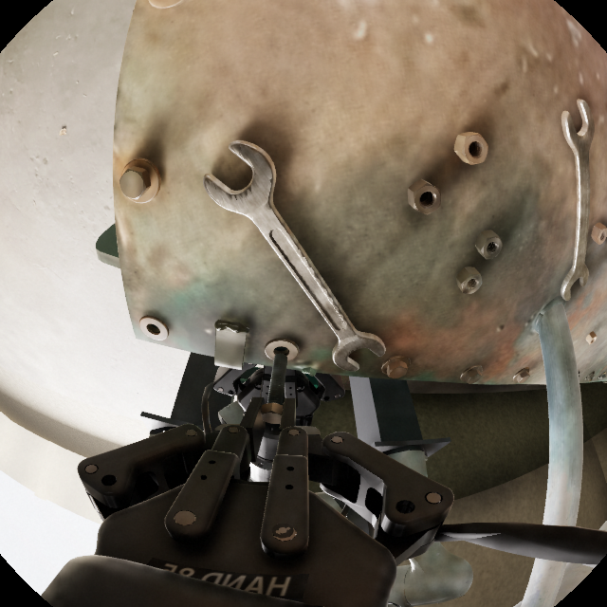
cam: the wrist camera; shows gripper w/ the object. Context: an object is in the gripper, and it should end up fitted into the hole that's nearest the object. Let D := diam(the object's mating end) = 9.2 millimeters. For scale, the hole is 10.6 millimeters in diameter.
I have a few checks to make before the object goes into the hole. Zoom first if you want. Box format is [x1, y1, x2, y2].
[230, 320, 330, 420]
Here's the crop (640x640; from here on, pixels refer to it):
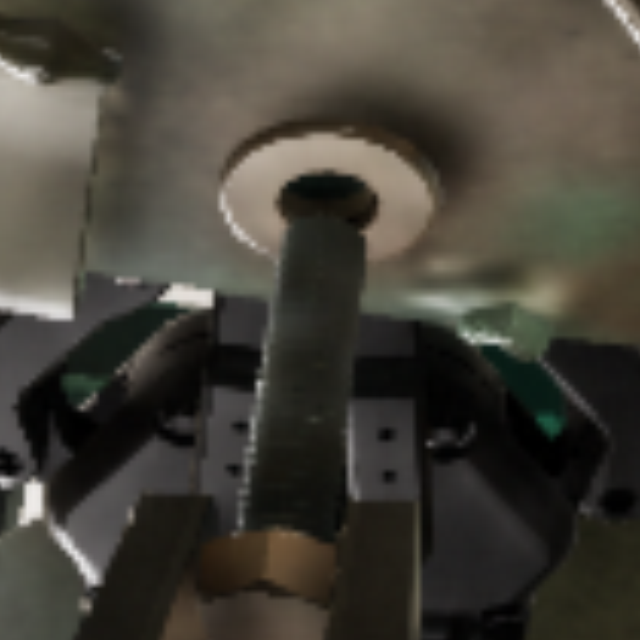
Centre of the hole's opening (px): (328, 204)
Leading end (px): (325, 238)
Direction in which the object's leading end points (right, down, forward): [0.05, -0.62, 0.78]
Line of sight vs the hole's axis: 49°
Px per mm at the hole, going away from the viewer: 6.0
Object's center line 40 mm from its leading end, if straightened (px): (307, 572)
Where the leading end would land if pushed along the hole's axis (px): (327, 195)

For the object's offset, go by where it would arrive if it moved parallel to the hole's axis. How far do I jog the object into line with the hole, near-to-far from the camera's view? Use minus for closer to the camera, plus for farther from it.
+1.5 mm

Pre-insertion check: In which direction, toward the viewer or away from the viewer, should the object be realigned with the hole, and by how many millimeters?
Away from the viewer, 1.5 mm

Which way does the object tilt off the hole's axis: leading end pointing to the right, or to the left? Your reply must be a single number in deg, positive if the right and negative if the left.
3
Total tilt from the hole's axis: 3°
